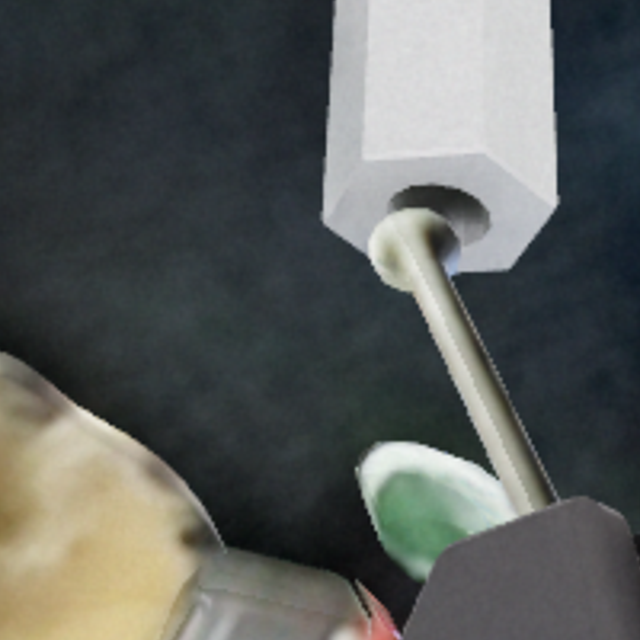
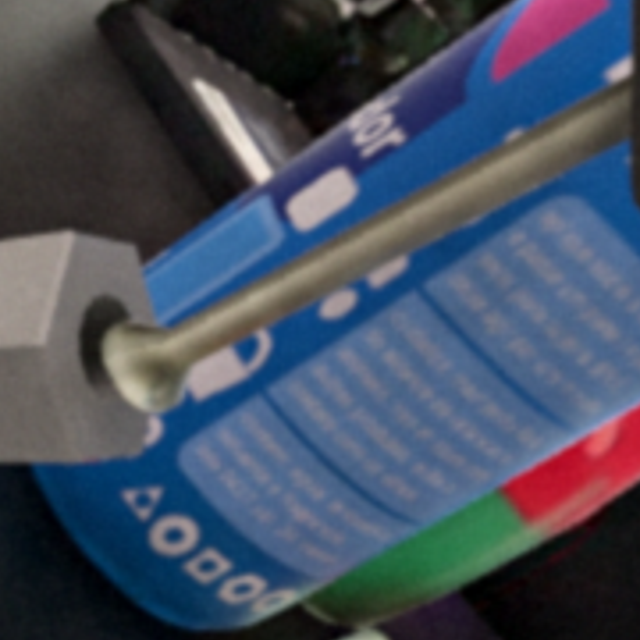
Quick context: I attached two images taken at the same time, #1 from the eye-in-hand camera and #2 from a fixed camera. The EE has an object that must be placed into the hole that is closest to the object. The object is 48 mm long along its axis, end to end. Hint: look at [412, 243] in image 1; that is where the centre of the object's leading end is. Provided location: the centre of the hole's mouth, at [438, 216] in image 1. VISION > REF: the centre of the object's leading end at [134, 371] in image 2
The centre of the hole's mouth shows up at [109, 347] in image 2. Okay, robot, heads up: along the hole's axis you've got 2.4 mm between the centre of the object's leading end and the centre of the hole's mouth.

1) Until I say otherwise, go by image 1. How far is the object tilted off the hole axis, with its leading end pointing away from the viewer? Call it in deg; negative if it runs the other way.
+17.6

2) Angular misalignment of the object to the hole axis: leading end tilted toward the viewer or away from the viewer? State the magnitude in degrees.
17.6° away

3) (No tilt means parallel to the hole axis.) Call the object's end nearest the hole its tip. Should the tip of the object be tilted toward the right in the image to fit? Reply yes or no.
yes

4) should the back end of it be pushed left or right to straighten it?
left

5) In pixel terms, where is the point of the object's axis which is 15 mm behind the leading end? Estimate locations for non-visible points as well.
[465, 368]

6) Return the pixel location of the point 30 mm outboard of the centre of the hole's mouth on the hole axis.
[434, 571]

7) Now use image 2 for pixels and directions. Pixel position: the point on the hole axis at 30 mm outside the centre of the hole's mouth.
[615, 317]

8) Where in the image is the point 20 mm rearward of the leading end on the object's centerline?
[409, 227]

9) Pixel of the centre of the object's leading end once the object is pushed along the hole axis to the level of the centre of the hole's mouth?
[104, 372]

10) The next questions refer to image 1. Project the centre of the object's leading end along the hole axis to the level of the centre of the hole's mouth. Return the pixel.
[413, 219]

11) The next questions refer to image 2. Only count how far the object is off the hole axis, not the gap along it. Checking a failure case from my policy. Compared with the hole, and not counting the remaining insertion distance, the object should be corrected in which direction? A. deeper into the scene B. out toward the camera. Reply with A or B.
A

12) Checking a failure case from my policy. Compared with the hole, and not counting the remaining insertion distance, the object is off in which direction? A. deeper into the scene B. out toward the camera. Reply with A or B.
B
